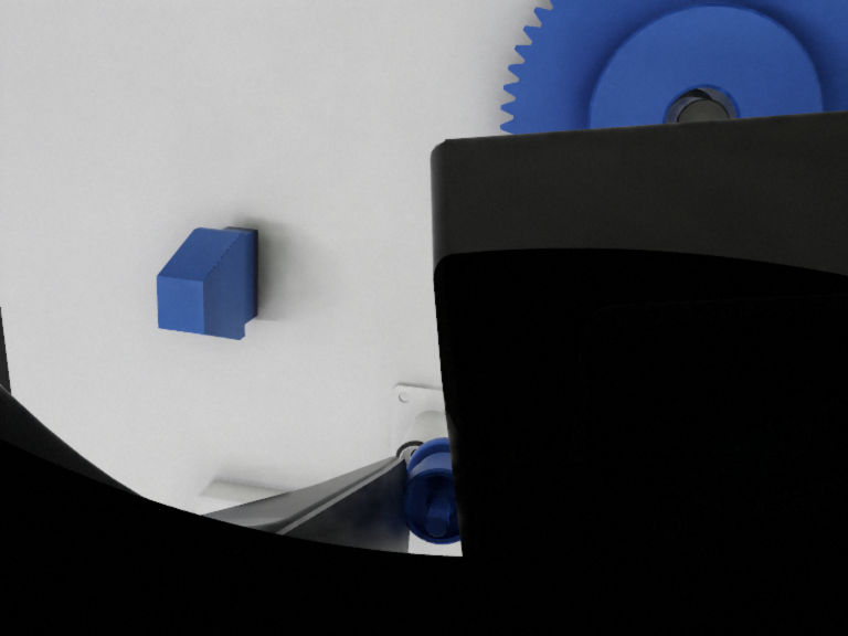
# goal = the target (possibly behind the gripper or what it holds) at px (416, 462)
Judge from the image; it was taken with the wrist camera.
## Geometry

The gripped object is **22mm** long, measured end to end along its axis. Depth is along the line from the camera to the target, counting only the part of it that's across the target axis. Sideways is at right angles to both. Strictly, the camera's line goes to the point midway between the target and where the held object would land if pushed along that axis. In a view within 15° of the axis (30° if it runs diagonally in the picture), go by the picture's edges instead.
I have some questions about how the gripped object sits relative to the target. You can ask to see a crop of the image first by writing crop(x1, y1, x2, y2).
crop(340, 440, 530, 630)
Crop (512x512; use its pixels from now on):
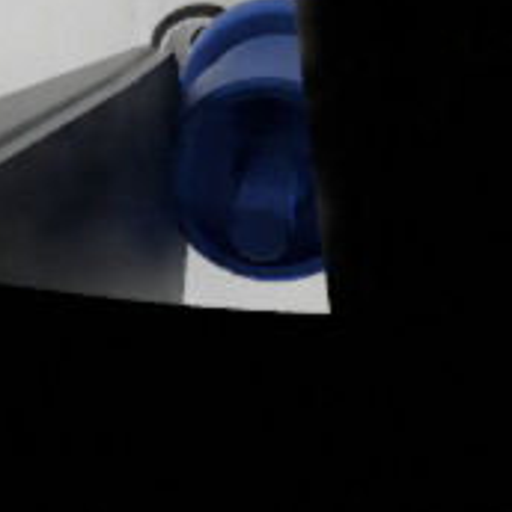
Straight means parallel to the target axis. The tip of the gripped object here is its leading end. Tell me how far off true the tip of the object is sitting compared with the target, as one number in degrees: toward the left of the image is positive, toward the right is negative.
4°
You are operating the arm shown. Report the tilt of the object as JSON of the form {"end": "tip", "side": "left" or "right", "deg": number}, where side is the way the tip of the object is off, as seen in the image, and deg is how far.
{"end": "tip", "side": "left", "deg": 4}
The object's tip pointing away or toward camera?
away
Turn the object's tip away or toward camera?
toward
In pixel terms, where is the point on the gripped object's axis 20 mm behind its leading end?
[263, 216]
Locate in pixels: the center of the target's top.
[206, 62]
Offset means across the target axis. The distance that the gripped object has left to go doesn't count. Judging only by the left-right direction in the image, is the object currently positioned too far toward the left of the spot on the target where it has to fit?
No
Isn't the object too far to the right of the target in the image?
Yes
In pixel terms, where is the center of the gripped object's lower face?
[286, 93]
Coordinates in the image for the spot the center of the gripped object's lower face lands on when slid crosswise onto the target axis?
[202, 70]
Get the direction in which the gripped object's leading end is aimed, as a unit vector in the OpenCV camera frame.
[0.10, -0.17, 0.98]
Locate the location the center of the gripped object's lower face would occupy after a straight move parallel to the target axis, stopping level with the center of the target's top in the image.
[289, 85]
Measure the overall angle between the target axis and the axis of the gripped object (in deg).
10 deg
